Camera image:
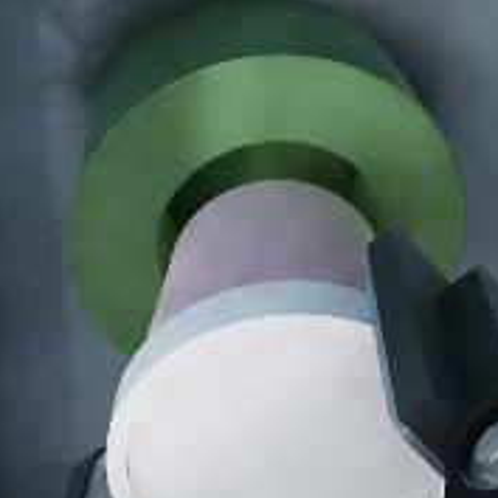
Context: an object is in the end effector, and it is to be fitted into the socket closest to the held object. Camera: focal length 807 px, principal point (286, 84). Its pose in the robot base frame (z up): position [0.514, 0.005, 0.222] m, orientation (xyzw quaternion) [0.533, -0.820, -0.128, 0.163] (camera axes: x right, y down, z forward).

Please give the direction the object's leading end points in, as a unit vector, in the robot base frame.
[-0.04, -0.07, -1.00]

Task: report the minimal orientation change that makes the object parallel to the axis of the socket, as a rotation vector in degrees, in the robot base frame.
[4, -2, 0]

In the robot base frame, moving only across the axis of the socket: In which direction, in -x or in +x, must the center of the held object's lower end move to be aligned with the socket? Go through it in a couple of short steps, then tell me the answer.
Move right ≈ 0.5 mm, along [-0.23, -0.97, 0.00]
Move away from the camera ≈ -2.1 mm, along [-0.97, 0.23, 0.00]
x: 0.5 × -0.23 + -2.1 × -0.97 = 1.9 mm
Final answer: +x

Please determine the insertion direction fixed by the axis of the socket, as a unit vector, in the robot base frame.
[0.00, 0.00, -1.00]

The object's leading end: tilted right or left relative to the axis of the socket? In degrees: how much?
Right, 4°

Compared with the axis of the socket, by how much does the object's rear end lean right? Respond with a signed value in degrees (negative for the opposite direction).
-4
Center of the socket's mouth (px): (273, 244)
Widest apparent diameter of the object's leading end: 210 px
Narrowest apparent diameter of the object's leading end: 175 px
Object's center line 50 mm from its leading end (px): (290, 463)
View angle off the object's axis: 35°
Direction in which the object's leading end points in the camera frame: [-0.05, -0.38, 0.93]
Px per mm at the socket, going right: 4.6
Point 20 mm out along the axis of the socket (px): (285, 301)
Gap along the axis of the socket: 7.1 mm
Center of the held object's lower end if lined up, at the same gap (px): (277, 263)
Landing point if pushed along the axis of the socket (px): (272, 252)
